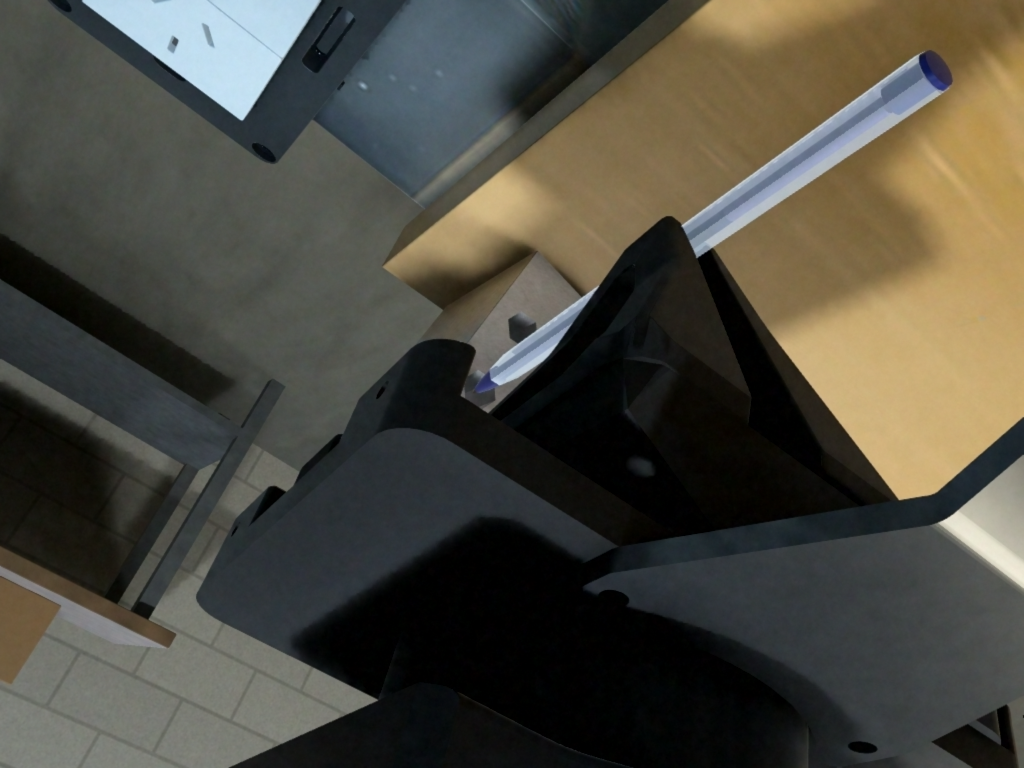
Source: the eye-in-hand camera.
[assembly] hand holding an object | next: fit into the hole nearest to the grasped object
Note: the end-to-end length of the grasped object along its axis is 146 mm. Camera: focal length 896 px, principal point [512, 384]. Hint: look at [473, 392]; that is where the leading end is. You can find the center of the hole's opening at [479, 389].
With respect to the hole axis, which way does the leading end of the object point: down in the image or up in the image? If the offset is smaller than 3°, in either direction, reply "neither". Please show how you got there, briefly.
Leading end at [473, 392]
50 mm back along its center line: [578, 319]
If it were straight, that would be at [581, 345]
The difference has a component of 25.7 px up in the image
At about 4.21 px/mm, that's 25.7 / 4.21 = 6.1 mm
Its back end leans asin(6.1 / 50) = 7° that way, so its leading end points down in the image
Answer: Down
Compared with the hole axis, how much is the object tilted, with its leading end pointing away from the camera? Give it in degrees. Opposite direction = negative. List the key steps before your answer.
Leading end at [473, 392]
50 mm back along its center line: [578, 319]
If it were straight, that would be at [581, 345]
The difference has a component of 9.2 px farther from the camera
At about 3.18 px/mm, that's 9.2 / 3.18 = 2.9 mm
Its back end leans asin(2.9 / 50) = 3° that way, so its leading end points closer to the camera
Answer: -3
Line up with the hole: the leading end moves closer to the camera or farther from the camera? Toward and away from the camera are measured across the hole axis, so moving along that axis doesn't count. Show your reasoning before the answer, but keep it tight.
Leading end at [473, 392], hole at [479, 389]
Gap along the axis ≈ 0.2 mm
Pushed straight in, it lands at [473, 392]
Its miss has a component of 6.6 px closer to the camera
Scale that way ≈ 2.95 px/mm
Offset = 6.6 / 2.95 = 2.2 mm
Answer: Farther
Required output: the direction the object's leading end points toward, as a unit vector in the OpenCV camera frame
[-0.53, 0.35, 0.77]
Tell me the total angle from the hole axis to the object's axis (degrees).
8°
